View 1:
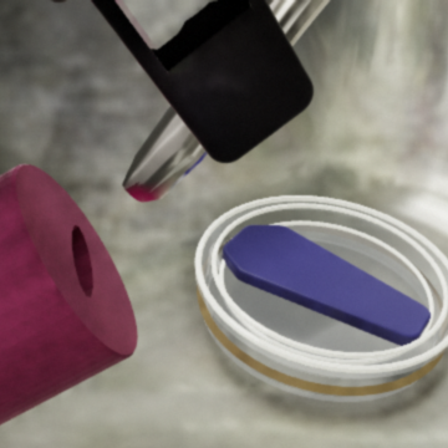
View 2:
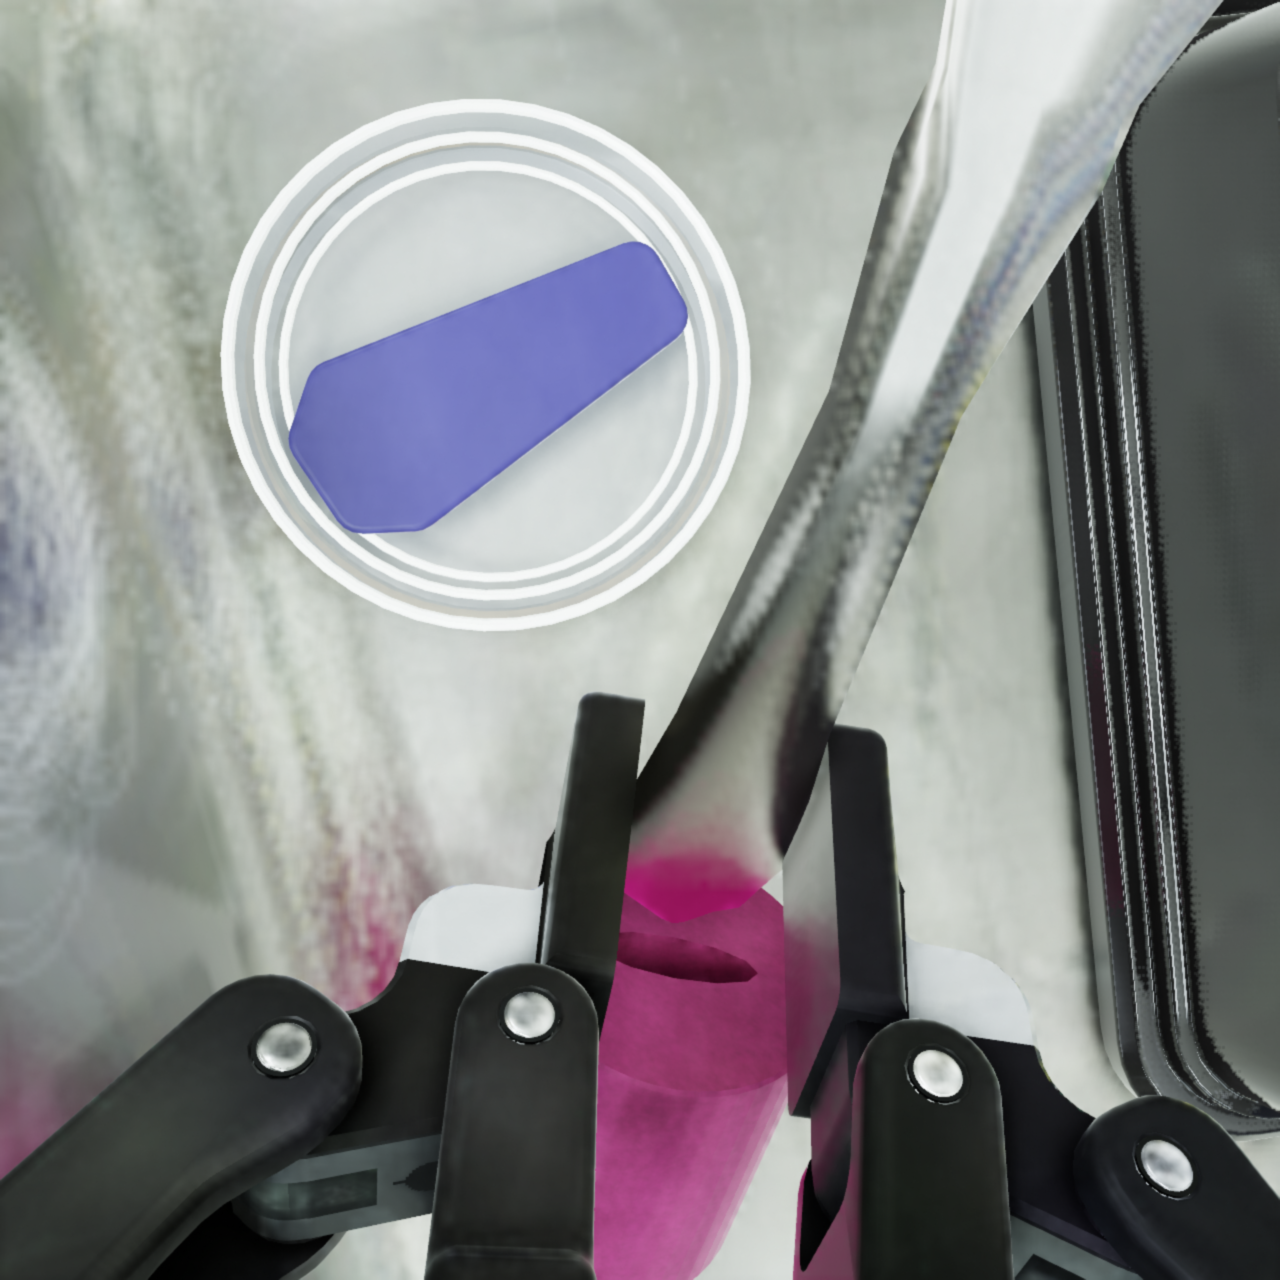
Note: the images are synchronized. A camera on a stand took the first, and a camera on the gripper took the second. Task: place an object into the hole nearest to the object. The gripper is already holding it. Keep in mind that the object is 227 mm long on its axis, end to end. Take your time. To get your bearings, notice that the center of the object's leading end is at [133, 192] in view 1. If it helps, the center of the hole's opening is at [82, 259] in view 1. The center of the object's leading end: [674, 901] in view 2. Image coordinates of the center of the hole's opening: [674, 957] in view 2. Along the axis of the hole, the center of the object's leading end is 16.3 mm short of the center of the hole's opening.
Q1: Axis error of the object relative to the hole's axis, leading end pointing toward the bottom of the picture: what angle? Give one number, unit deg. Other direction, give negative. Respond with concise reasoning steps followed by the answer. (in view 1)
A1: Leading end at [133, 192]
30 mm back along its center line: [230, 78]
If it were straight, that would be at [263, 120]
The difference has a component of 50.7 px toward the top of the picture
At about 5.21 px/mm, that's 50.7 / 5.21 = 9.7 mm
Its tail end leans asin(9.7 / 30) = 19° that way, so its leading end points toward the bottom of the picture
Final answer: +19

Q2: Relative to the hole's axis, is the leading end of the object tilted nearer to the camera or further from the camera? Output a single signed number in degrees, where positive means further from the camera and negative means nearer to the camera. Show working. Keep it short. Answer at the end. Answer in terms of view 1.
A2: If it were straight, the object would be seen about 81° from end-on
It's seen about 72° from end-on
Its tail end leans 81 - 72 = 9° nearer to the camera, so its leading end points further from the camera
Final answer: +9

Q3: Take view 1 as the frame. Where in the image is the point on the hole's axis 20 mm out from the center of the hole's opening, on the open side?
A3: [165, 213]

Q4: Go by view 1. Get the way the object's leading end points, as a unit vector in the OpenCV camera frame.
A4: [-0.66, 0.69, 0.29]

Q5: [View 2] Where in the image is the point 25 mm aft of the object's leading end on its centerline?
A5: [712, 816]

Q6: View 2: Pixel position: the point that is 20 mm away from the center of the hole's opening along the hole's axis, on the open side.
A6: [708, 857]

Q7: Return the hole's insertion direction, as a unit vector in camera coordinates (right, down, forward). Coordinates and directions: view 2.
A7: [-0.22, 0.81, 0.54]

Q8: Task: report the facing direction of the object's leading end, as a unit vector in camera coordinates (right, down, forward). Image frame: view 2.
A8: [-0.16, 0.56, 0.81]

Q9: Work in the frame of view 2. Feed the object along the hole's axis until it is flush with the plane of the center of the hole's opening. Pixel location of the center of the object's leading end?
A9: [647, 983]

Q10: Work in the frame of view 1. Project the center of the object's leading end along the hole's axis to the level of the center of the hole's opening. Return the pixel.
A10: [65, 230]
